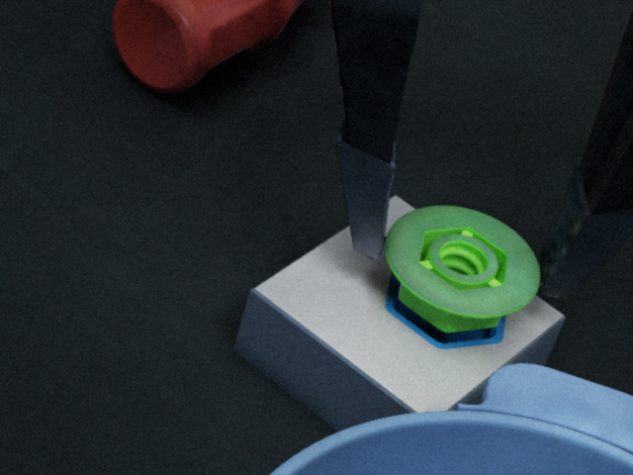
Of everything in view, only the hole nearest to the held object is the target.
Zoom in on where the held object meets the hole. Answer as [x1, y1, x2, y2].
[360, 210, 570, 420]
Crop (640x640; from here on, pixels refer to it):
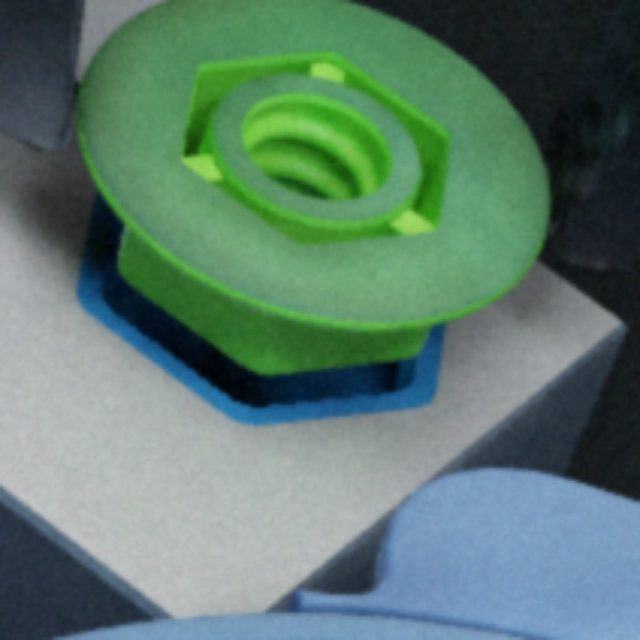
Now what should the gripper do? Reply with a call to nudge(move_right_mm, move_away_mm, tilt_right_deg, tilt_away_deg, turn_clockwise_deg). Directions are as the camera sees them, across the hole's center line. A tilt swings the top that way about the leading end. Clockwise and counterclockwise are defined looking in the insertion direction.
nudge(-0.1, 0.2, 1, 0, 0)
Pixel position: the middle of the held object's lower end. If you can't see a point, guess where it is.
[277, 259]
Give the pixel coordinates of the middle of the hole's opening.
[266, 283]
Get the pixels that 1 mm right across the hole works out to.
13.1
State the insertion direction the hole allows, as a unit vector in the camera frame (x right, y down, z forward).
[-0.23, 0.73, 0.65]
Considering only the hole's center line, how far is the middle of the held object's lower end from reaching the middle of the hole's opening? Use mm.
3 mm
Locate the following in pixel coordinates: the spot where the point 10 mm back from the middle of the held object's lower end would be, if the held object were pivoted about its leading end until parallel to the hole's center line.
[313, 165]
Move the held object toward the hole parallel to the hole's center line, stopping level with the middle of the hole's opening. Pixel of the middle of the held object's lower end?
[267, 285]
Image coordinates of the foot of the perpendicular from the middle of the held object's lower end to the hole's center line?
[276, 256]
